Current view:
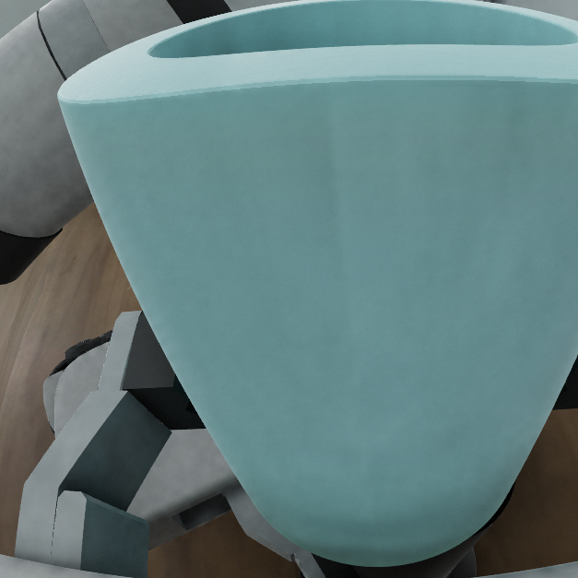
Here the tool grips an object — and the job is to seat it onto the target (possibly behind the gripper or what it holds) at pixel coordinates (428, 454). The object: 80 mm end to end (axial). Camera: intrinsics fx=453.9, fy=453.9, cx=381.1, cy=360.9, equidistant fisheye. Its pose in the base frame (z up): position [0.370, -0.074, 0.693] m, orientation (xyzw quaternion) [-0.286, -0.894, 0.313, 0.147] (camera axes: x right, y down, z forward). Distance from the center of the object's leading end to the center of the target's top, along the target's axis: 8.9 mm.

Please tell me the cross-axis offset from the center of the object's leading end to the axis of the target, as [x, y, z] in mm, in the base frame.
[-9.0, 9.3, 0.0]
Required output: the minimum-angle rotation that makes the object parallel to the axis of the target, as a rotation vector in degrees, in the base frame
[-3, -4, 0]
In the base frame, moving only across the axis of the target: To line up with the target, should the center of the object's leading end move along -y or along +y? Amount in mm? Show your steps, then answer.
Move right ≈ 12.9 mm, along [-0.63, 0.78, 0.00]
Move farther from the camera ≈ 1.1 mm, along [-0.78, -0.63, 0.00]
y: 12.9 × 0.78 + 1.1 × -0.63 = 9.4 mm
Final answer: 9.4 mm +y
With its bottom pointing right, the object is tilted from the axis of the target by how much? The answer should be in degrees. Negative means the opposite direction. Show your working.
Bottom at x=377, y=426
50 mm back along its center line: x=370, y=231
If it were straight, that would be at x=405, y=232
The difference has a component of 33.5 px left
At about 7.14 px/mm, that's 33.5 / 7.14 = 4.7 mm
Its upper end leans asin(4.7 / 50) = 5° that way, so its bottom points right
Final answer: 5
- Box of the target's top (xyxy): [334, 381, 517, 544]
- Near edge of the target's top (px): x=409, y=542
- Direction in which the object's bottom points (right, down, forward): [0.01, 0.65, 0.76]
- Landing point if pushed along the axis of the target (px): x=374, y=445
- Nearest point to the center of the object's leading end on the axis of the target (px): x=435, y=435
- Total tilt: 6 degrees
